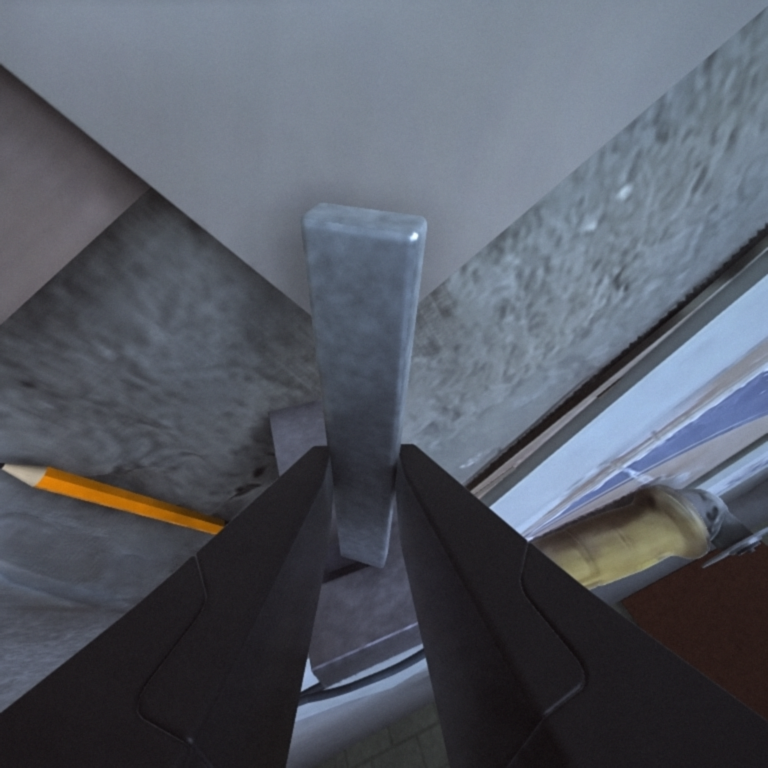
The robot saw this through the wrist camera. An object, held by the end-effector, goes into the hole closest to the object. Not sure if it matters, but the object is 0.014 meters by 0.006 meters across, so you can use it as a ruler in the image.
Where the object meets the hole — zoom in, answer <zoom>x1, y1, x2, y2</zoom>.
<zoom>260, 430, 450, 620</zoom>
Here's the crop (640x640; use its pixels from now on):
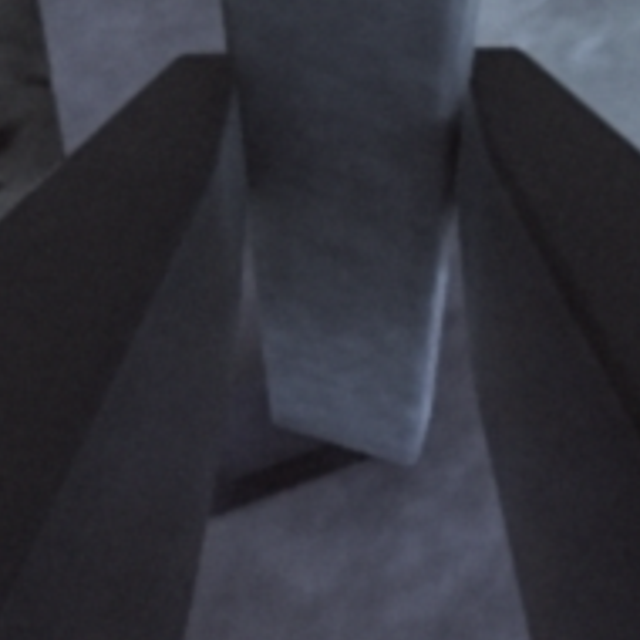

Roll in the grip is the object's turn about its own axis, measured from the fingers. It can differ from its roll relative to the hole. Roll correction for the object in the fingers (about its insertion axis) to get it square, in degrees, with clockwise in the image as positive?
-18°

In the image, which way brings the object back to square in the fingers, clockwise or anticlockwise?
anticlockwise

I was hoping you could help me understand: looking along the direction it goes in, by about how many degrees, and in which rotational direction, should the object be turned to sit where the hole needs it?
36° counterclockwise

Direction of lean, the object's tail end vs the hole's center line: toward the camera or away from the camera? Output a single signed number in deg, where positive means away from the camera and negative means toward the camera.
-1

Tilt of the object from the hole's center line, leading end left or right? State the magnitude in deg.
Left, 1 deg

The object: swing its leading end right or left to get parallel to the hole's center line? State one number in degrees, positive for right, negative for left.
1
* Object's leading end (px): (351, 415)
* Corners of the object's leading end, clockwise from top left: (291, 362), (432, 405), (415, 472), (268, 426)
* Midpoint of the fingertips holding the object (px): (372, 88)
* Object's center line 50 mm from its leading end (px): (351, 111)
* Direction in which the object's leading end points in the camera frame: [-0.04, 0.72, 0.69]
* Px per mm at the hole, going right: 10.9
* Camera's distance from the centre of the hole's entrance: 12.4 cm
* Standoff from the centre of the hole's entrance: 2 mm
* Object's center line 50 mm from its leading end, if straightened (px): (329, 103)
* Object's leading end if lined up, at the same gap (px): (283, 418)
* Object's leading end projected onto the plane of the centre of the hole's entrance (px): (352, 425)
